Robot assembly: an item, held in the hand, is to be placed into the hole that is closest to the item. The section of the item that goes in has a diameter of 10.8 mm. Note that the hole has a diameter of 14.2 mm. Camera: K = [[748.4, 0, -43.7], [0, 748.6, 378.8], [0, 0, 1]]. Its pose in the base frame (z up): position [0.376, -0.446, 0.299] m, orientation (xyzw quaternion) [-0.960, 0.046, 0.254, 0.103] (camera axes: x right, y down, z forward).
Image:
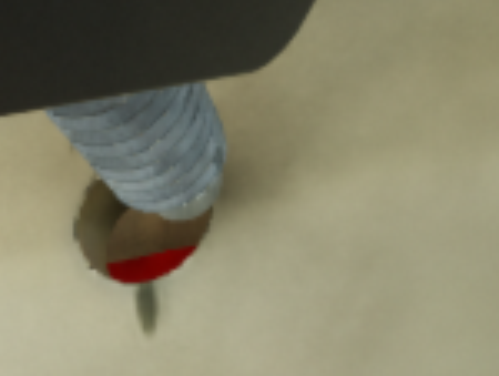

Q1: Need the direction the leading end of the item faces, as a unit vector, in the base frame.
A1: [0.00, 0.03, -1.00]

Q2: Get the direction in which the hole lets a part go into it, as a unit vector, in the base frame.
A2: [0.00, 0.00, -1.00]

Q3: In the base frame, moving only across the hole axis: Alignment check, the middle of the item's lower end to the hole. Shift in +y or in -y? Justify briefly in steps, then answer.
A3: Move right ≈ -5.3 mm, along [1.00, -0.04, 0.00]
Move down in the image ≈ 1.3 mm, along [-0.04, -1.00, 0.00]
y: -5.3 × -0.04 + 1.3 × -1.0 = -1.1 mm
Answer: -y

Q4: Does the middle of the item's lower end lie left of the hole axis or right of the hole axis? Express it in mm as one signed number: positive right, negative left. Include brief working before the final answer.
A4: Leading end at x=185, y=188, hole at x=139, y=217
Gap along the axis ≈ 1.9 mm
Pushed straight in, it lands at x=189, y=195
Its miss has a component of 51.7 px right
Scale that way ≈ 9.7 px/mm
Offset = 51.7 / 9.7 = 5.3 mm
Answer: 5.3

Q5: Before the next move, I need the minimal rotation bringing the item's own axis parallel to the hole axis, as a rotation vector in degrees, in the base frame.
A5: [-2, 0, 0]

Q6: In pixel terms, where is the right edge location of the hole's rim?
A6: x=209, y=202

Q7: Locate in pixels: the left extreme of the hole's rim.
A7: x=76, y=230

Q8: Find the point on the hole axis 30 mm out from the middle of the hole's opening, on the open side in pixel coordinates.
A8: x=20, y=70

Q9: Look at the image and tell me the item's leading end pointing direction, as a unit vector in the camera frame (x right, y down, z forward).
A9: [0.49, 0.14, 0.86]

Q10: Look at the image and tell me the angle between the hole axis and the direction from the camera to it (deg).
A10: 27 deg

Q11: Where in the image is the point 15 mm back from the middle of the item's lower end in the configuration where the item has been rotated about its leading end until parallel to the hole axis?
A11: x=143, y=118
